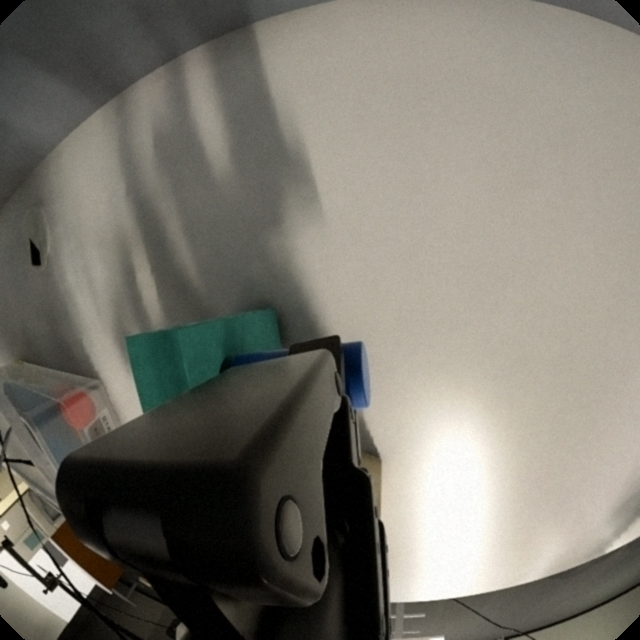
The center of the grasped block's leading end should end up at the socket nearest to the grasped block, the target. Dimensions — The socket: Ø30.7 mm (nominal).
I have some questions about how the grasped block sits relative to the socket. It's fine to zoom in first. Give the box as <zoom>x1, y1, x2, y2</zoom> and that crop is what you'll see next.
<zoom>200, 270, 420, 490</zoom>
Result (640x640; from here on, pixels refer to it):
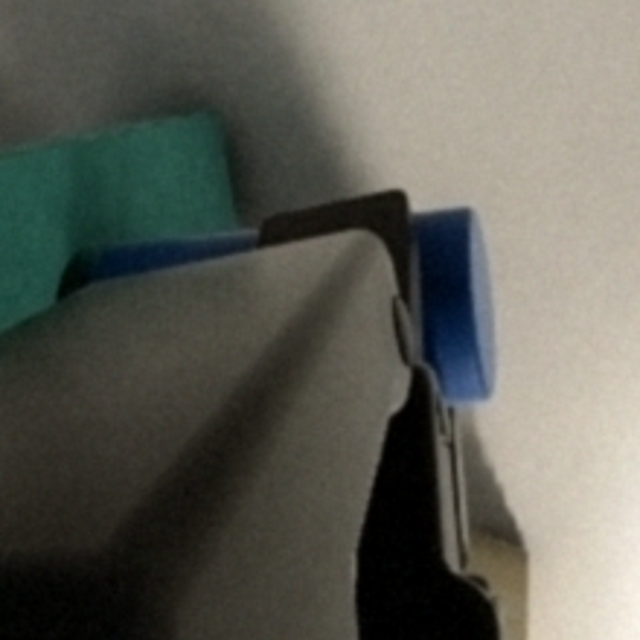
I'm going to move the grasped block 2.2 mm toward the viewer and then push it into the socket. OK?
Yes. It's already straight, so go ahead.
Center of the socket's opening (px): [104, 332]
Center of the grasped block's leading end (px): [124, 331]
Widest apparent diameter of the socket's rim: 182 px
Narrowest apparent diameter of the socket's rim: 93 px
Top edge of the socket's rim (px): [99, 241]
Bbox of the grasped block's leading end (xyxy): [77, 244, 164, 418]
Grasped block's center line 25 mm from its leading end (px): [262, 322]
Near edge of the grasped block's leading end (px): [78, 333]
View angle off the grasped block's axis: 61°
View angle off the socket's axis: 59°
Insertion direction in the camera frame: [-0.96, 0.13, 0.24]
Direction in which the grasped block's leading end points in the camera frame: [-0.96, 0.13, 0.24]
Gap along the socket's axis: 2.6 mm
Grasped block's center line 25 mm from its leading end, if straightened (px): [262, 322]
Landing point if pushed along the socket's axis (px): [111, 331]
